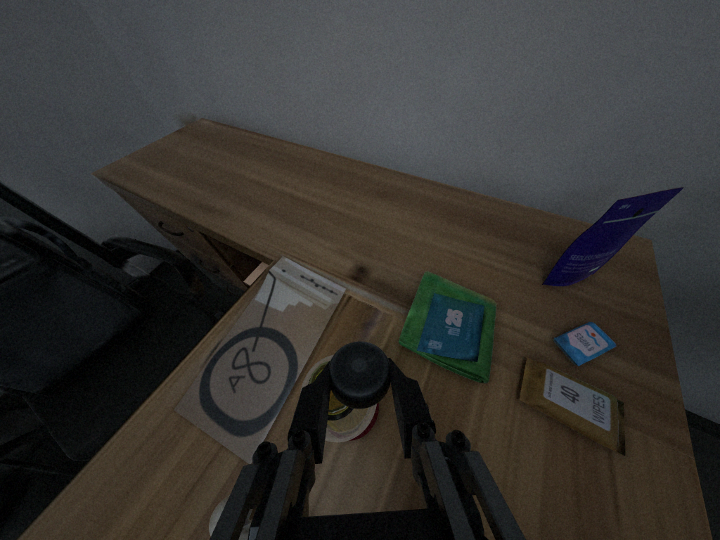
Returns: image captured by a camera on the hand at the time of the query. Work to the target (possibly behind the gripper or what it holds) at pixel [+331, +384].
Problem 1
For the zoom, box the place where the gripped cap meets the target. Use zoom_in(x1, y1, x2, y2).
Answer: zoom_in(290, 300, 450, 460)
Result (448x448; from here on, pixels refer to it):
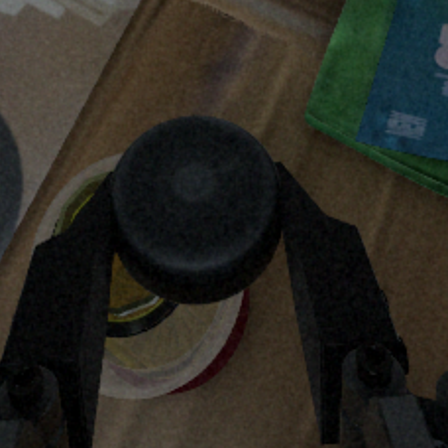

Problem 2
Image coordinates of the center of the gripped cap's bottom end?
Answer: (196, 213)

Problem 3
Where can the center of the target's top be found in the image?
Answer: (118, 237)

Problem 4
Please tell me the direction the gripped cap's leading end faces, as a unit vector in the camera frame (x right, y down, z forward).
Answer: [0.04, 0.80, 0.59]

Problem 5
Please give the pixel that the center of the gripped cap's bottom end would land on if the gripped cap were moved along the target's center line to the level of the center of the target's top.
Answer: (198, 228)

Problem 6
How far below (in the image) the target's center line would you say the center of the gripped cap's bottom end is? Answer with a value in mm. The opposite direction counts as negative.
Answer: -2.1

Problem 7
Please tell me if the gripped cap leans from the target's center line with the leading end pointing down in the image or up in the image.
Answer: Down

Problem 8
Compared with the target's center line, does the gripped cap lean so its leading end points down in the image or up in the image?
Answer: Down

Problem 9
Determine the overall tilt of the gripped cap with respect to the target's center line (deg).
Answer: 19.5°

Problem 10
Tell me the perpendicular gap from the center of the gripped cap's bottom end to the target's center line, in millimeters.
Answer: 21.8 mm
